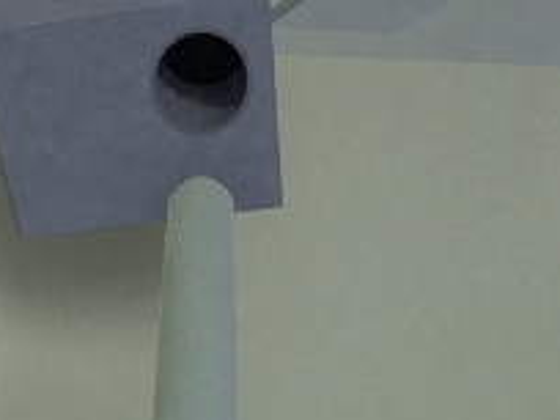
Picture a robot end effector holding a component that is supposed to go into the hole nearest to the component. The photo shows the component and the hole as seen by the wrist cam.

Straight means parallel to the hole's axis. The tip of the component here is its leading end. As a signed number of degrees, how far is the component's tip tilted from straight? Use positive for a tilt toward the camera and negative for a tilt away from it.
+12.7°
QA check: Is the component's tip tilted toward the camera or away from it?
The tip is tilted 12.7° toward the camera.
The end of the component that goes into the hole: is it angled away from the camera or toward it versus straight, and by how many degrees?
Toward the camera, 12.7°
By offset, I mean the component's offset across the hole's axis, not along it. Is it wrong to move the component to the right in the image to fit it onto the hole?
Yes
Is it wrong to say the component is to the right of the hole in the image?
No
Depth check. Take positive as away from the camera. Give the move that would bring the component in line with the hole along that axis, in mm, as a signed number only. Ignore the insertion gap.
-6
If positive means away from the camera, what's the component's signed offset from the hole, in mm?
+6 mm
